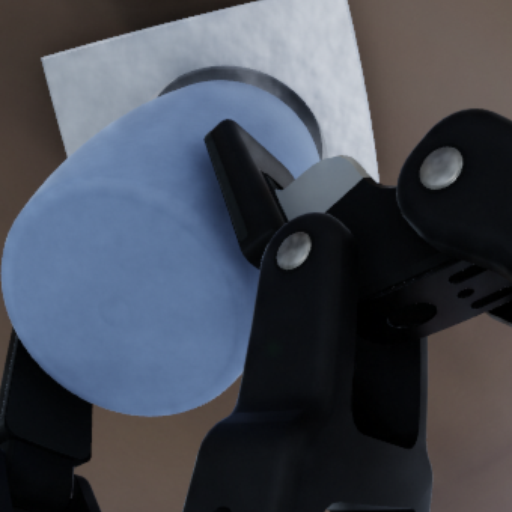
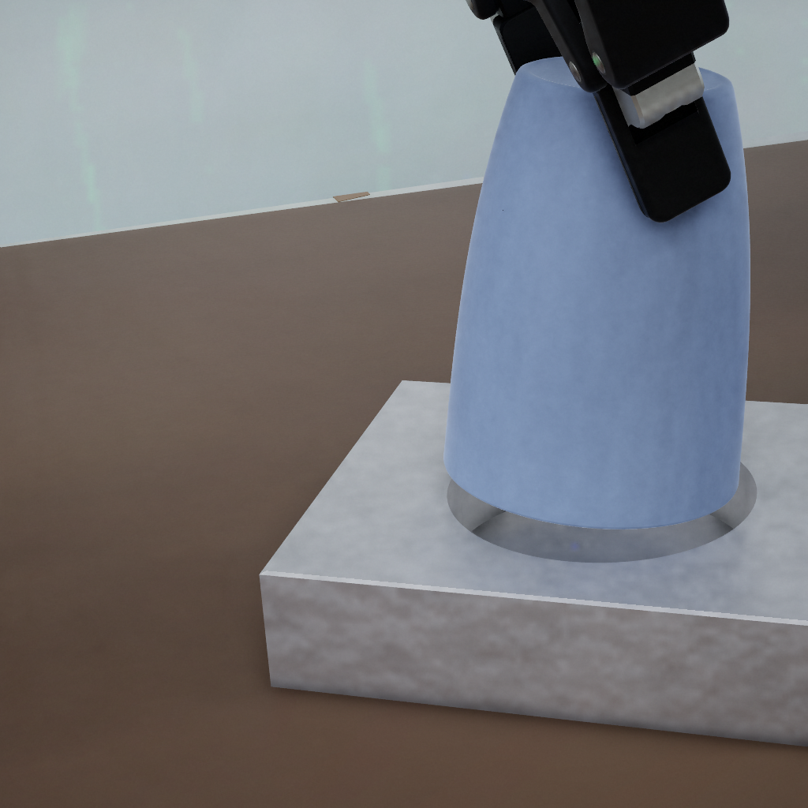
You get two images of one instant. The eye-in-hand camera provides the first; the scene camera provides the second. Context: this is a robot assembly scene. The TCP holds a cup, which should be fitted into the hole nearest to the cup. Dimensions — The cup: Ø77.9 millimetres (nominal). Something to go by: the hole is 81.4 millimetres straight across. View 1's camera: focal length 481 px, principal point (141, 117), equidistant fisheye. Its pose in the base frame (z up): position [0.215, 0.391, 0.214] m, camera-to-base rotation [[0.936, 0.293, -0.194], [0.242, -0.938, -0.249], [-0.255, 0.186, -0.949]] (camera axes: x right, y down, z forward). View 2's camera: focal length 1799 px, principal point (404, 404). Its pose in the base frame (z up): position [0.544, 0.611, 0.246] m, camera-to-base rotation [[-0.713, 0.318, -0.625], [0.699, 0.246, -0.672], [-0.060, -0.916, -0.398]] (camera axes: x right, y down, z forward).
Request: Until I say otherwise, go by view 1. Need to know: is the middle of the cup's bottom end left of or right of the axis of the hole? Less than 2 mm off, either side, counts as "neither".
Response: neither
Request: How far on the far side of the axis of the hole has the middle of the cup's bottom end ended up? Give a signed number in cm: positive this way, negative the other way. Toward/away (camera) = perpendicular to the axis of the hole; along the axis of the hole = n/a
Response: 0.37
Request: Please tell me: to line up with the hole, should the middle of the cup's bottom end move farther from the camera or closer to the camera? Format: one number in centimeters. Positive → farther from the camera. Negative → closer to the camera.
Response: -0.37
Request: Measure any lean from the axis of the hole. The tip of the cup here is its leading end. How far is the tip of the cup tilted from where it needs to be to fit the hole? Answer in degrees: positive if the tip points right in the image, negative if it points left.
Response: +6°
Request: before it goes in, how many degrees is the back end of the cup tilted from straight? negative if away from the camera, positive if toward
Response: +2°
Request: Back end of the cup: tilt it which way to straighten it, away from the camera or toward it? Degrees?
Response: Away from the camera, 2°
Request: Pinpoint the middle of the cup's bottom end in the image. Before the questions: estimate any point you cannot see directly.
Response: (220, 181)
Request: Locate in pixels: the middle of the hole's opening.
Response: (225, 169)
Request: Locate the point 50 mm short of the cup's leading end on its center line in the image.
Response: (188, 223)
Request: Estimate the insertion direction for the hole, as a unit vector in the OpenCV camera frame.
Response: [0.26, -0.19, 0.95]
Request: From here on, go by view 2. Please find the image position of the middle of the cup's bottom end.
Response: (589, 468)
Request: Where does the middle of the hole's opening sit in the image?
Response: (600, 488)
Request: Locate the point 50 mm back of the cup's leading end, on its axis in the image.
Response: (605, 288)
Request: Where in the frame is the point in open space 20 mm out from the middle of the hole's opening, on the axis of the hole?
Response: (599, 419)
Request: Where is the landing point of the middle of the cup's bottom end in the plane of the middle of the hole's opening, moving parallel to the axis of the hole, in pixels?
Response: (590, 484)
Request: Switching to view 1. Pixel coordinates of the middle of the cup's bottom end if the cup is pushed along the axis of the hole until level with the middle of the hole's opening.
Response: (221, 177)
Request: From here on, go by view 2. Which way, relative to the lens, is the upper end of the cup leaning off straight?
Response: Away from the lens
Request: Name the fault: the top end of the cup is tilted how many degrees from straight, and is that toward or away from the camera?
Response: 3 degrees away from the camera
